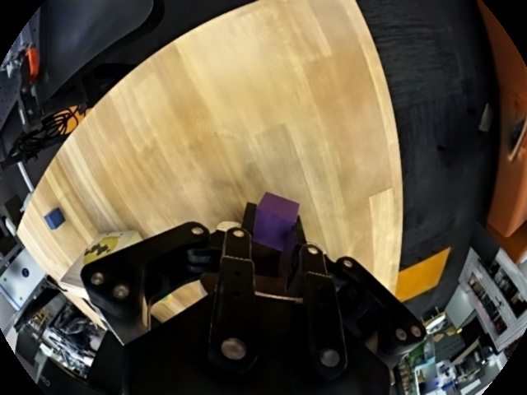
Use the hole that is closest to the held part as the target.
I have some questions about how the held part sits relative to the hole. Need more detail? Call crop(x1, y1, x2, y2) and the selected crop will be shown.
crop(200, 180, 330, 310)
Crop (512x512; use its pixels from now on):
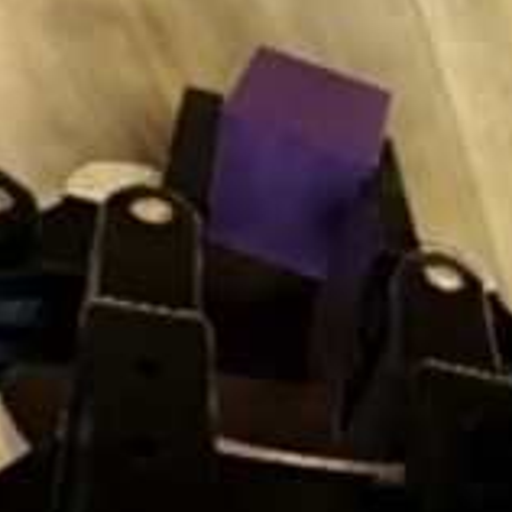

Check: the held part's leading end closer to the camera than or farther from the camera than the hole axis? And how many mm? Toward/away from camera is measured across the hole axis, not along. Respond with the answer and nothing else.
farther, 13.2 mm

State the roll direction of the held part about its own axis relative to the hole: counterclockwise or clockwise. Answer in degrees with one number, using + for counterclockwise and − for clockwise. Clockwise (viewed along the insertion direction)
-13

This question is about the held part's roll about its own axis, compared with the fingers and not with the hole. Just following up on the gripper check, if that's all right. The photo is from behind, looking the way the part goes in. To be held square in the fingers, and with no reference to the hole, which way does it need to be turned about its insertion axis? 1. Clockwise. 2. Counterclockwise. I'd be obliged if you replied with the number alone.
2

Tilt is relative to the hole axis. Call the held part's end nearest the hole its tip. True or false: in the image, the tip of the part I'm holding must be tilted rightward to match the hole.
True

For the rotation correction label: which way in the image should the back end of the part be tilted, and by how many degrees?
Left, 7°

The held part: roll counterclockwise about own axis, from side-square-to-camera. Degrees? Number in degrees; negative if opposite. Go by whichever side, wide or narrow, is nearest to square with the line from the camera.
-1
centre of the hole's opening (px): (247, 318)
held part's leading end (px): (272, 215)
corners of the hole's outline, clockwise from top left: (179, 257), (321, 274), (325, 384), (162, 366)
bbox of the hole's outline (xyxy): [162, 257, 325, 384]
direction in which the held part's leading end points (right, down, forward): [-0.25, 0.84, 0.48]
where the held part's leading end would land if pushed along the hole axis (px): (262, 270)
